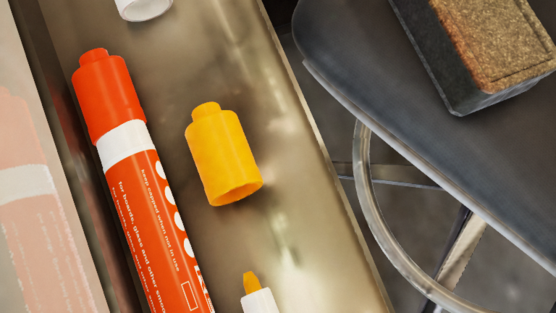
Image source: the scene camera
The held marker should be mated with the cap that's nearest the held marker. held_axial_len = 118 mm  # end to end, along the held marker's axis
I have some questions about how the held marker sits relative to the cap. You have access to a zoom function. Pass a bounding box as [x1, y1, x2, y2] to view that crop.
[120, 103, 330, 313]
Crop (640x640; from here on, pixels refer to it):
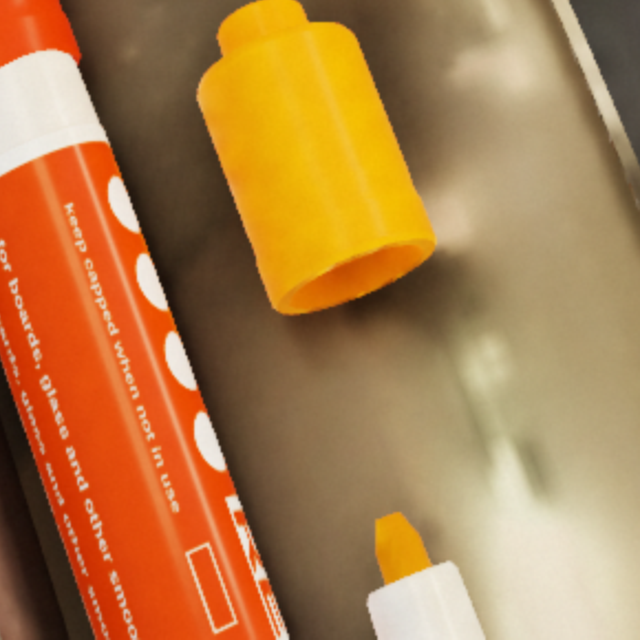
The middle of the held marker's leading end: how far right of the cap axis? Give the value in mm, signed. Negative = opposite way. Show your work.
Leading end at (387, 516), cap at (356, 277)
Gap along the axis ≈ 23.1 mm
Pushed straight in, it lands at (303, 304)
Its miss has a component of 59.9 px left
Scale that way ≈ 9.86 px/mm
Offset = 59.9 / 9.86 = 6.1 mm
Final answer: -6.1
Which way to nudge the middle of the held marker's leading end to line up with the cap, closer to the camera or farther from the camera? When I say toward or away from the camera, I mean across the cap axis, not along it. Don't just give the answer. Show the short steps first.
Leading end at (387, 516), cap at (356, 277)
Gap along the axis ≈ 23.1 mm
Pushed straight in, it lands at (303, 304)
Its miss has a component of 5.3 px farther from the camera
Scale that way ≈ 2.27 px/mm
Offset = 5.3 / 2.27 = 2.3 mm
Final answer: closer
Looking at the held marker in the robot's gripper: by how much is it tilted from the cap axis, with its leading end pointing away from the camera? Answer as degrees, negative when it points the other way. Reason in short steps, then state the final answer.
If it were straight, the held marker would be seen about 84° from end-on
It's seen about 84° from end-on
Its tail end leans 84 - 84 = 0°
Final answer: 0
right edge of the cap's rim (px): (421, 250)
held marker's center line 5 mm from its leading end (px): (405, 564)
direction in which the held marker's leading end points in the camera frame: [-0.38, -0.89, 0.27]
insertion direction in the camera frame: [-0.39, -0.88, 0.27]
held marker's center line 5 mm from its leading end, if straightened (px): (406, 564)
